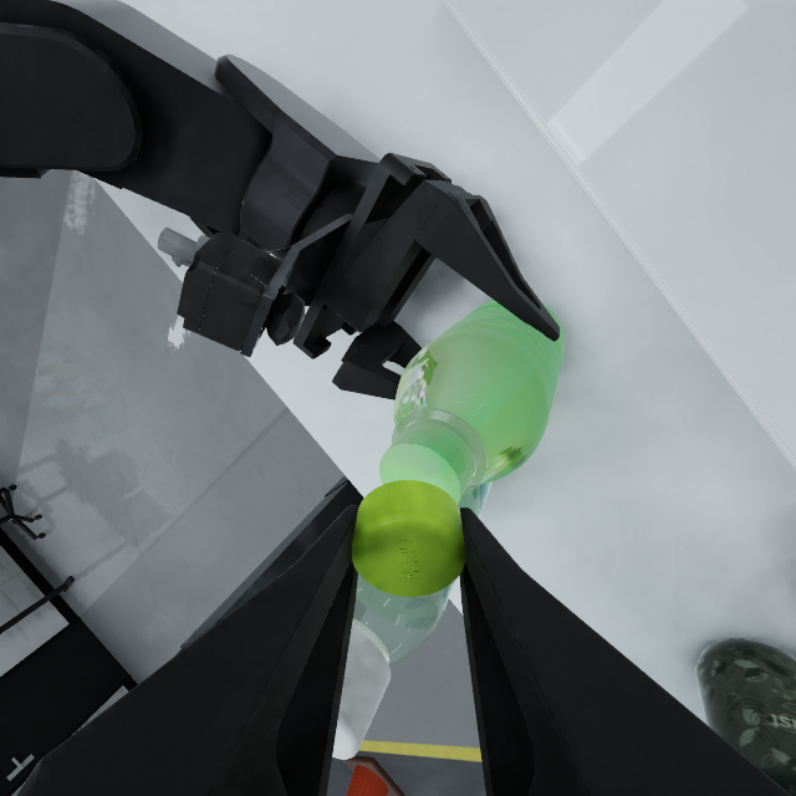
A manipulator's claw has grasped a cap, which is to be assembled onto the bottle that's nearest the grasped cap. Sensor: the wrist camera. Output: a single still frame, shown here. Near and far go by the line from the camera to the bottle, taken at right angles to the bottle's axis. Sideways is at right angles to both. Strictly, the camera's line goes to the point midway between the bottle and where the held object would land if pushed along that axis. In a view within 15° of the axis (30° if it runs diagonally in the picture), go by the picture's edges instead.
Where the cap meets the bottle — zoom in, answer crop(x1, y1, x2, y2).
crop(320, 420, 500, 600)
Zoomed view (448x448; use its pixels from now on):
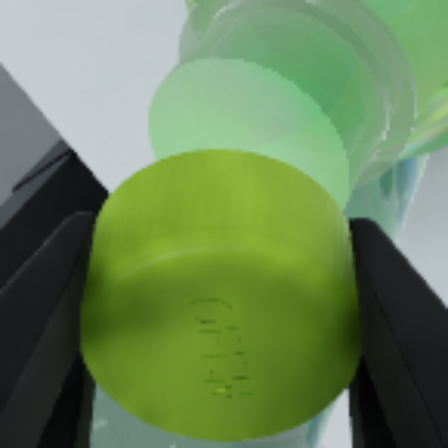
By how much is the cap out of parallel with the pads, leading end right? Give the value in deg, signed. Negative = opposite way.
1
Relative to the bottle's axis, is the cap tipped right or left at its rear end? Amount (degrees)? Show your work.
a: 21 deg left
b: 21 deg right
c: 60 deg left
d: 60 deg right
Leading end at [222, 253]
10 mm back along its center line: [219, 324]
If it were straight, that would be at [184, 315]
The difference has a component of 34.3 px right
At about 9.62 px/mm, that's 34.3 / 9.62 = 3.6 mm
Its rear end leans asin(3.6 / 10) = 21° that way, so its leading end points left
So: b
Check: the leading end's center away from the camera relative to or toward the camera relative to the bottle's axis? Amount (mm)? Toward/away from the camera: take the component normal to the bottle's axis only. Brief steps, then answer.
Leading end at [222, 253], bottle at [244, 154]
Gap along the axis ≈ 6.0 mm
Pushed straight on, it lands at [242, 220]
Its miss has a component of 55.3 px away from the camera
Scale that way ≈ 6.1 px/mm
Offset = 55.3 / 6.1 = 9.1 mm
So: away, 9.1 mm
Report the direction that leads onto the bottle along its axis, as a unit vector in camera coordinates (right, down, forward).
[0.43, -0.39, 0.82]
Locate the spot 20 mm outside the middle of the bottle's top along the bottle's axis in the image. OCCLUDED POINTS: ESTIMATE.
[166, 271]
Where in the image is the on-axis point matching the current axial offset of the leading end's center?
[223, 186]
